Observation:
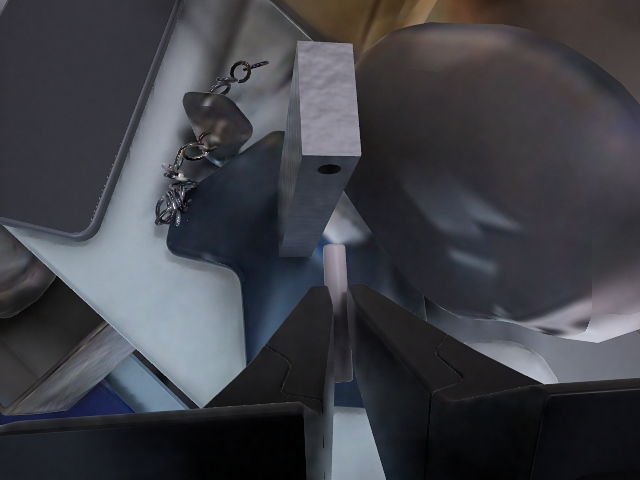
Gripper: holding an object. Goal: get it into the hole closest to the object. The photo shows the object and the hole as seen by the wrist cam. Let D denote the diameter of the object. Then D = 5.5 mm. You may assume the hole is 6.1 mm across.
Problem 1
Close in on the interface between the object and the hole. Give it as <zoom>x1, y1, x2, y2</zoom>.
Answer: <zoom>130, 80, 430, 380</zoom>
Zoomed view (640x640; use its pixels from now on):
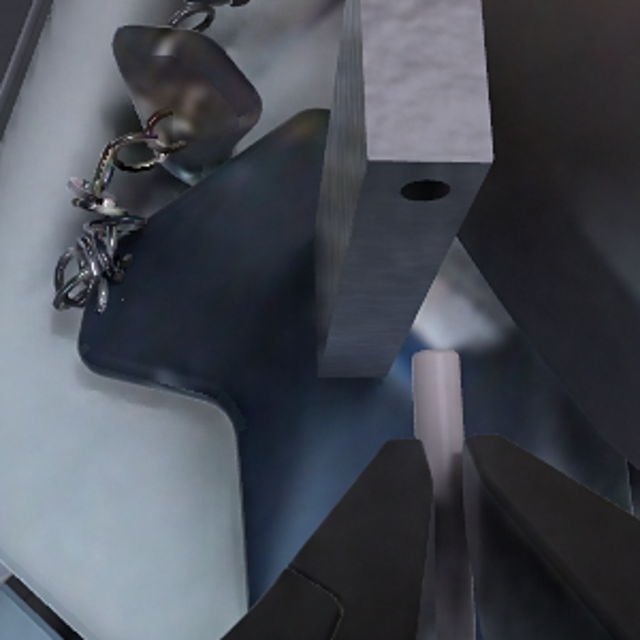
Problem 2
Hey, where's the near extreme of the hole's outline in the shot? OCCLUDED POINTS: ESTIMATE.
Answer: [424, 179]
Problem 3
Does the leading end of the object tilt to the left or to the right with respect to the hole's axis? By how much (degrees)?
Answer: 0 deg
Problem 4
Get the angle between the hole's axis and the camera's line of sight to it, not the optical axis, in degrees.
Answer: 66
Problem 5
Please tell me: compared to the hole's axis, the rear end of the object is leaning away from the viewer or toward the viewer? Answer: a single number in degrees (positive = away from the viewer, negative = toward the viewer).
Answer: 4
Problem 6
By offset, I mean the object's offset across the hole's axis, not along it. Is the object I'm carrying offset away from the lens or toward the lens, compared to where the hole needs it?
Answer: It's offset away from the lens.
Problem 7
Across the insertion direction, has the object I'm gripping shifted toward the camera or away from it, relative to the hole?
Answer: It has shifted away from the camera.
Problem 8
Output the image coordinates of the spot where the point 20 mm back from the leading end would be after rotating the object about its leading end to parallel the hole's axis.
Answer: [445, 525]
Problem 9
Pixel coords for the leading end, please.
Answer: [434, 352]
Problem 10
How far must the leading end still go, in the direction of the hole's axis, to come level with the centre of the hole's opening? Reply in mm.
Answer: 20 mm
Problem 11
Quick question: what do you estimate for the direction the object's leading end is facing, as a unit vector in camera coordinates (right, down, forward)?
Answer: [-0.05, -0.98, 0.20]
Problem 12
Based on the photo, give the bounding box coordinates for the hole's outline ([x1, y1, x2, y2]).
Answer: [399, 179, 451, 201]
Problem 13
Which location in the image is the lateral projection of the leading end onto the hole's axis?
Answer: [434, 349]
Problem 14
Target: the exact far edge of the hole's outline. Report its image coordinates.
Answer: [426, 201]
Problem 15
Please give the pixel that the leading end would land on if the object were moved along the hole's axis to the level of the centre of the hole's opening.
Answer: [425, 196]
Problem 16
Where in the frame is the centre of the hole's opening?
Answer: [425, 190]
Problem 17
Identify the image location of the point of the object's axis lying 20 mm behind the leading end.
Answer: [444, 525]
